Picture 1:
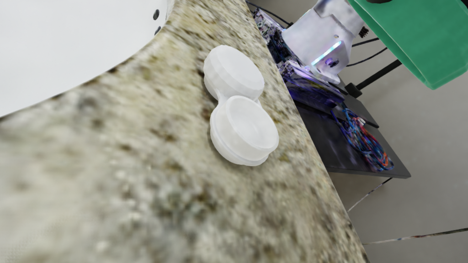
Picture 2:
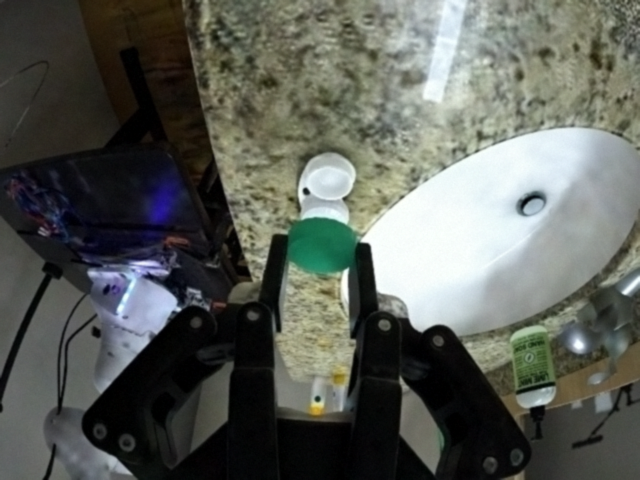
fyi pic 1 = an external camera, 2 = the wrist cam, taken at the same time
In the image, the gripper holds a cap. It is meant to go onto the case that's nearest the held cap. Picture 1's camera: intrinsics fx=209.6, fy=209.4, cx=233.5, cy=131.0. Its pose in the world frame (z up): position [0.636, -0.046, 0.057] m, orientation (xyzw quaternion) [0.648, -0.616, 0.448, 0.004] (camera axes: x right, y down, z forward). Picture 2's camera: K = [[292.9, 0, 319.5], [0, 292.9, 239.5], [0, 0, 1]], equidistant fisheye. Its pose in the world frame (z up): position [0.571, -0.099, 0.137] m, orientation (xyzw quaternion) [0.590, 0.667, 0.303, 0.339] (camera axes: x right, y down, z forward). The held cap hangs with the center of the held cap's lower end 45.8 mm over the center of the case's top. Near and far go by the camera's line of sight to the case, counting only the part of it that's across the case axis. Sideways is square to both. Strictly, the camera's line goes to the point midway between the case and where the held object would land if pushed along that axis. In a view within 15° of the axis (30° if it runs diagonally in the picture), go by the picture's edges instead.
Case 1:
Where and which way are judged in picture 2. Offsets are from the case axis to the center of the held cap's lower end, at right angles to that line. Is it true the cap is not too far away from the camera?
Yes
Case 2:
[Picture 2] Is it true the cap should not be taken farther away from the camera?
No
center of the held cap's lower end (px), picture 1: (384, 39)
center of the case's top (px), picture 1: (254, 121)
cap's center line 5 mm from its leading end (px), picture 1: (407, 21)
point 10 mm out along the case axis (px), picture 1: (271, 105)
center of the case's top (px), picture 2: (329, 183)
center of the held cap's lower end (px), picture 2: (322, 240)
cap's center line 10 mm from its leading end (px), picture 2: (320, 259)
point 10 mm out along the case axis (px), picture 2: (327, 196)
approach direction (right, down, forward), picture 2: [0.10, -0.80, 0.59]
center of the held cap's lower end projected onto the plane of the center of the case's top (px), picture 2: (330, 172)
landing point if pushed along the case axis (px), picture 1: (259, 139)
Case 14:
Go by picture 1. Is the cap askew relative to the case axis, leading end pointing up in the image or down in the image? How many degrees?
up, 1°
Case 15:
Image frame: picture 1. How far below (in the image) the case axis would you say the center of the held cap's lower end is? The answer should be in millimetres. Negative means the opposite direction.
6
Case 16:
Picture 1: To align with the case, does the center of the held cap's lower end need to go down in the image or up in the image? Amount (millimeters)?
up, 6 mm
